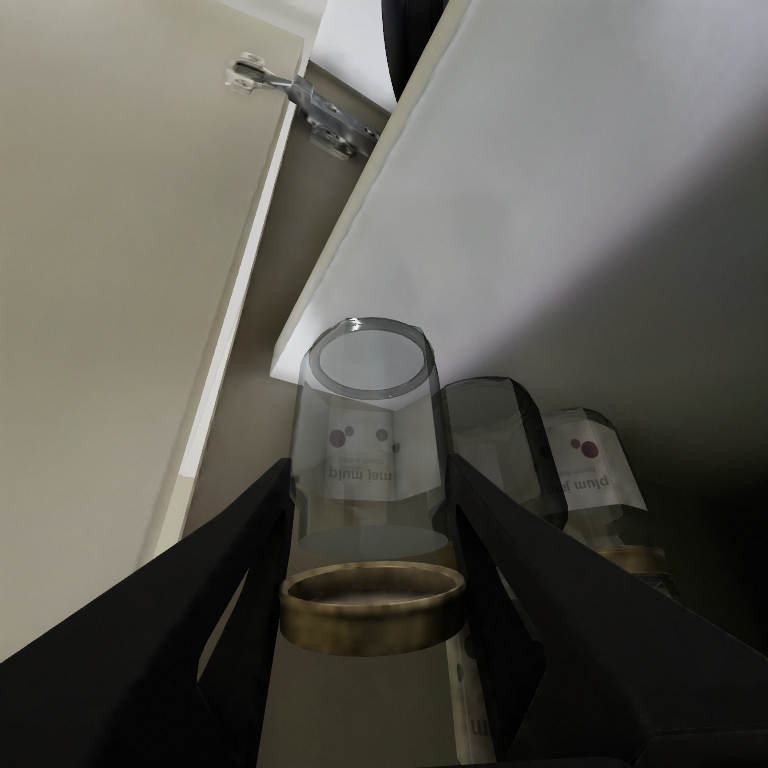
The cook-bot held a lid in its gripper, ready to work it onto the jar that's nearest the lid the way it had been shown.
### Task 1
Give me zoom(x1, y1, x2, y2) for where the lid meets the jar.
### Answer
zoom(260, 430, 560, 730)
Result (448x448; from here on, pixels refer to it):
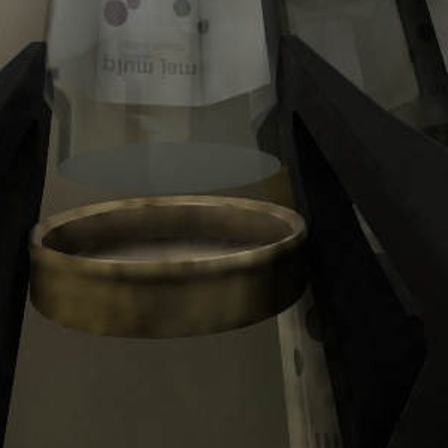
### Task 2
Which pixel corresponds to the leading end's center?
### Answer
[168, 221]
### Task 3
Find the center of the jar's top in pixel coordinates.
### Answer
[169, 172]
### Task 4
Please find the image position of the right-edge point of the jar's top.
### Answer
[281, 170]
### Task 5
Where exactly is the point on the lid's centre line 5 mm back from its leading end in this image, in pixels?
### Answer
[168, 252]
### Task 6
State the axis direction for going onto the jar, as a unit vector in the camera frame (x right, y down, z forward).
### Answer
[-0.02, -0.82, 0.57]
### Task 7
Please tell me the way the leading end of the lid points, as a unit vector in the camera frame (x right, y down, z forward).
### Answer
[-0.03, -0.97, 0.26]
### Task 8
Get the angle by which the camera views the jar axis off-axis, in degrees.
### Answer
78°
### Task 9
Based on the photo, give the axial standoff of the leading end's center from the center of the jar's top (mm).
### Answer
8 mm
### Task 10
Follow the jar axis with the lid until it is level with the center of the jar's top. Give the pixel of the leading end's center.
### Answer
[168, 171]
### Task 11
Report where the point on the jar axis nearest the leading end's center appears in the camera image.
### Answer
[169, 221]
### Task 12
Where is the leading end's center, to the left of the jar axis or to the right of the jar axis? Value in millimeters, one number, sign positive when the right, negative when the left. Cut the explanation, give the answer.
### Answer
0
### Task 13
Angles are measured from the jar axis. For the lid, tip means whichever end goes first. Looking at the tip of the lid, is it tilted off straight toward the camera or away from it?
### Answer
Toward
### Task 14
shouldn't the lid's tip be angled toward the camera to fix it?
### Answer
no
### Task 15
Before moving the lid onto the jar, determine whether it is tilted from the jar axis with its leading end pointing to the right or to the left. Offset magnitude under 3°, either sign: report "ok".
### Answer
ok
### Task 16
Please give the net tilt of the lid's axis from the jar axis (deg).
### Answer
20°
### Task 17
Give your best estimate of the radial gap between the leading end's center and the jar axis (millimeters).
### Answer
1 mm
